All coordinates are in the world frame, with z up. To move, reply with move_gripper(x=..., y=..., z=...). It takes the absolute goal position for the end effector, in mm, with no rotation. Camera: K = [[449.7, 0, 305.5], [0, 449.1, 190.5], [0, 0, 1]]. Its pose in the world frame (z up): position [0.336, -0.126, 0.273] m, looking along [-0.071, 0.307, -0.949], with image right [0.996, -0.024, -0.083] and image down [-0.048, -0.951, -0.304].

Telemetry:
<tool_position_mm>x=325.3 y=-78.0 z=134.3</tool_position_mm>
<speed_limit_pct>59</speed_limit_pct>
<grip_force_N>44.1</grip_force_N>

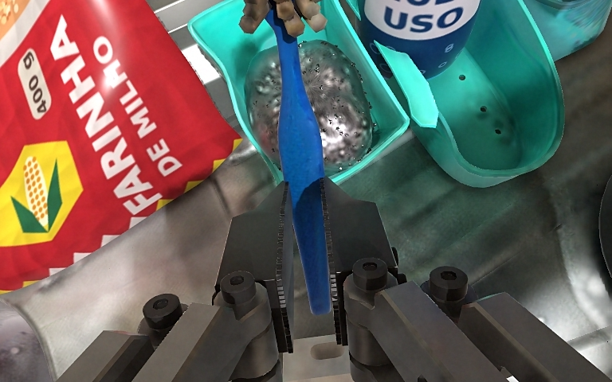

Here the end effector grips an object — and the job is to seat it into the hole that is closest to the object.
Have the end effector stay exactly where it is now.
move_gripper(x=325.3, y=-78.0, z=134.3)
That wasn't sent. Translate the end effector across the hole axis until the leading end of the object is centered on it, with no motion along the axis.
move_gripper(x=325.6, y=-77.6, z=133.7)
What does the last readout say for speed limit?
59%
